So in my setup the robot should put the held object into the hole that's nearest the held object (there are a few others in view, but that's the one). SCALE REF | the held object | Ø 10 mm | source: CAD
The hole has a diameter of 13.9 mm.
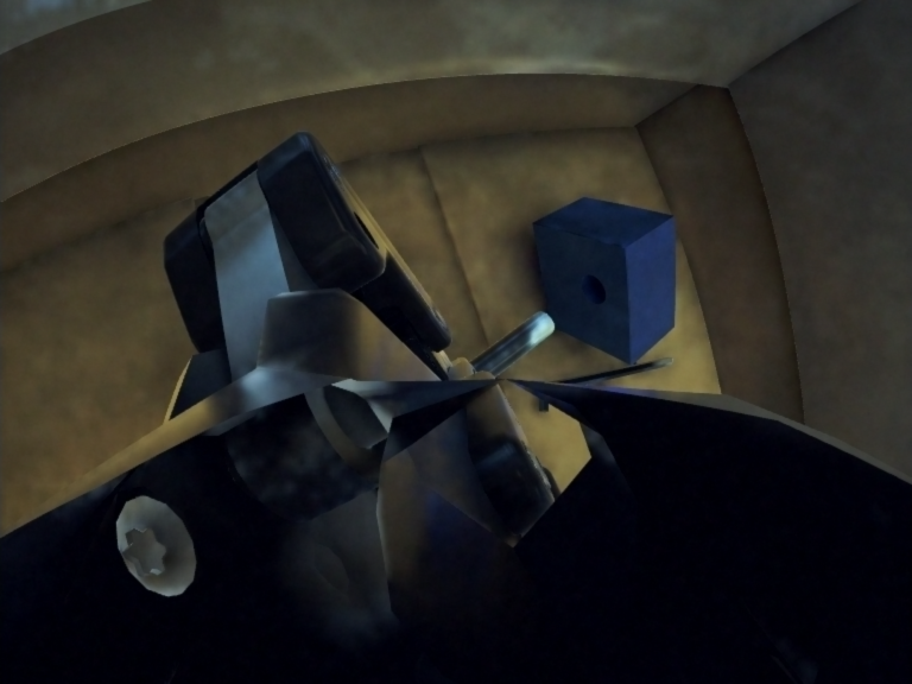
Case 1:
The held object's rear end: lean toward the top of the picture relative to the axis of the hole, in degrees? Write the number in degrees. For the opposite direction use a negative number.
-3

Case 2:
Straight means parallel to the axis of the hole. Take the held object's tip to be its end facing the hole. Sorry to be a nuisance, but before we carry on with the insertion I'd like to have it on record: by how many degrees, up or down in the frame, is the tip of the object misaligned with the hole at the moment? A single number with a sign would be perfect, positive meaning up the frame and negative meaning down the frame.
+3°

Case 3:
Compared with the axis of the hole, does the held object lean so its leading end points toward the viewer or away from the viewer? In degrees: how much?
Away, 4 degrees
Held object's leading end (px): [545, 322]
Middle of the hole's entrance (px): [593, 289]
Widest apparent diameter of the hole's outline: 32 px
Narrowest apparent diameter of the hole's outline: 20 px
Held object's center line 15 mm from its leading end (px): [519, 341]
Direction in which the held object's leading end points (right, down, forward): [0.75, -0.52, 0.42]
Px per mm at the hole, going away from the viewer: 1.4

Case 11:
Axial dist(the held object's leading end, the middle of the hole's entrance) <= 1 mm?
No
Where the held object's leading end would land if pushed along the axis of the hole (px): [595, 288]
